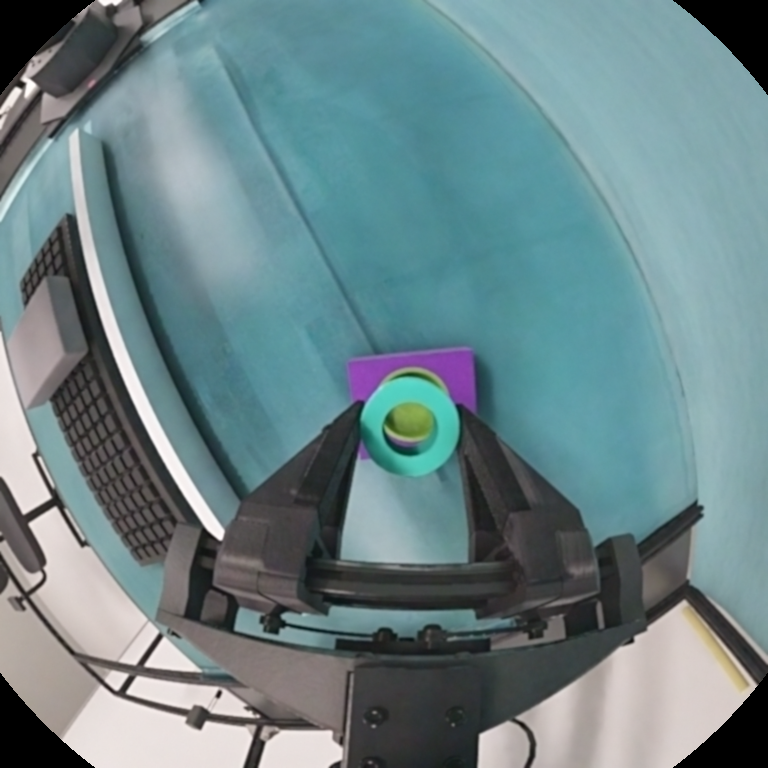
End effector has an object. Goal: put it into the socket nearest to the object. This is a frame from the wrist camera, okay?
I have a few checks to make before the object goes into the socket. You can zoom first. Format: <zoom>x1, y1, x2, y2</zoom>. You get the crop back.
<zoom>320, 280, 520, 480</zoom>
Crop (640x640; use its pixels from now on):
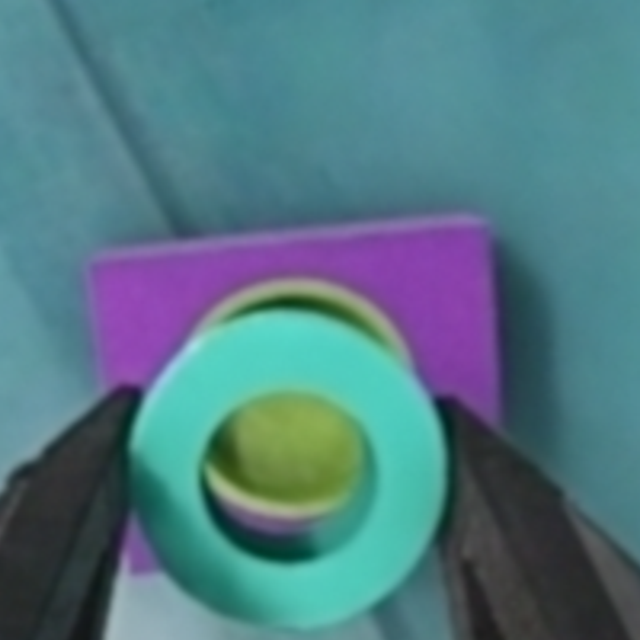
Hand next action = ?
Tilt the object's rear end 7° down in the image, pivoting on its leading end. Shift the object 4.1 mm right and 5.8 mm down in the image. Then push it straight in.
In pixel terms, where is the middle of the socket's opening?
(295, 401)
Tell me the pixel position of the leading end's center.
(283, 453)
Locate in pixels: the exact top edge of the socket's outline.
(296, 293)
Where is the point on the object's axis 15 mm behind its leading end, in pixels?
(287, 472)
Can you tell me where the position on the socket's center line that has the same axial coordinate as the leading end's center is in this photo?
(309, 490)
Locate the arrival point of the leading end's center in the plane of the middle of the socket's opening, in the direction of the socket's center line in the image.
(275, 373)
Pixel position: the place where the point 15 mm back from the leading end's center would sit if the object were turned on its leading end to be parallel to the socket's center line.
(286, 485)
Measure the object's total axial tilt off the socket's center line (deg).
7°
